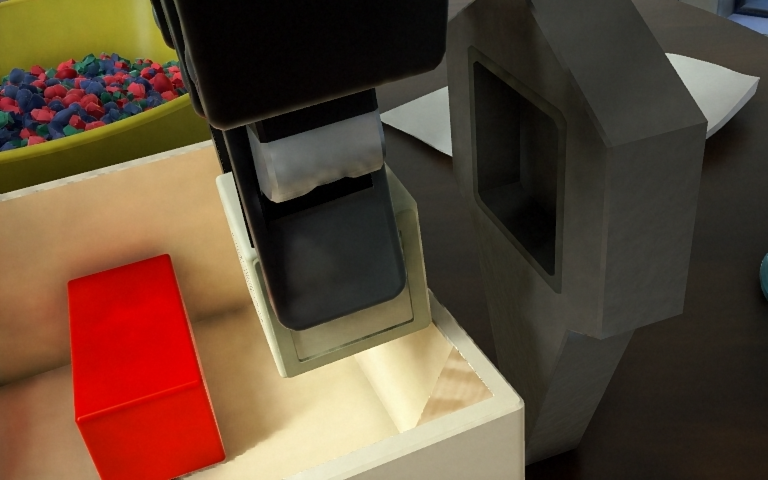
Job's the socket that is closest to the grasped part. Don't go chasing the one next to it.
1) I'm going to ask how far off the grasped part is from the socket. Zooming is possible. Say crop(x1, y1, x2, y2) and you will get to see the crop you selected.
crop(140, 0, 610, 470)
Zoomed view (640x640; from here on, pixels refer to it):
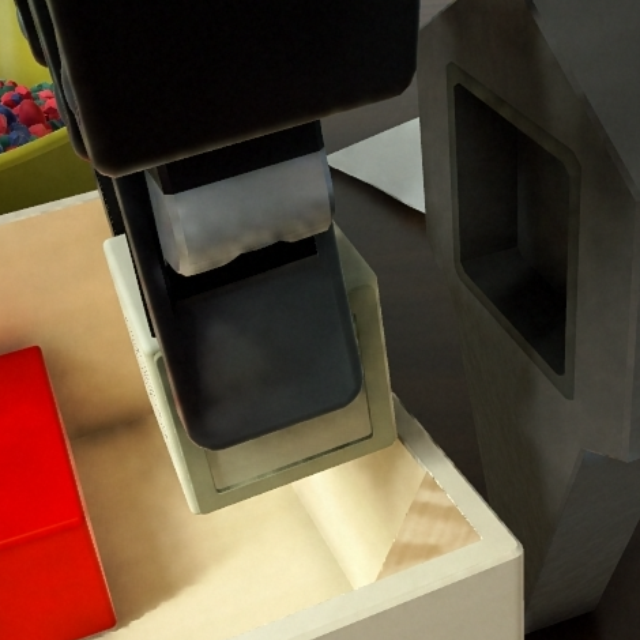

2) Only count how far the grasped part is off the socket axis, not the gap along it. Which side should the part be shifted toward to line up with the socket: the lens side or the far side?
the lens side

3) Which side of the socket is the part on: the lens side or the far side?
the far side

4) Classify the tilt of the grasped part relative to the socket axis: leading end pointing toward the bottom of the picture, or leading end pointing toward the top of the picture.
up

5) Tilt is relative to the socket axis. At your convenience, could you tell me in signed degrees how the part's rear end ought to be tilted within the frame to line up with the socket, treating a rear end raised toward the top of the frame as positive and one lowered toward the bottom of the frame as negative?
+3°

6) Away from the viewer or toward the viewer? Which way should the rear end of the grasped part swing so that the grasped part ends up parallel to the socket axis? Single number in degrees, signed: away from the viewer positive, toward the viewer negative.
0
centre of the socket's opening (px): [507, 225]
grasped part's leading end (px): [350, 308]
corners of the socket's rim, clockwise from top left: [452, 77], [569, 168], [565, 384], [460, 268]
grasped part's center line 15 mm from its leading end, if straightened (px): [247, 336]
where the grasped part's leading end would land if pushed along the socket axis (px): [501, 267]
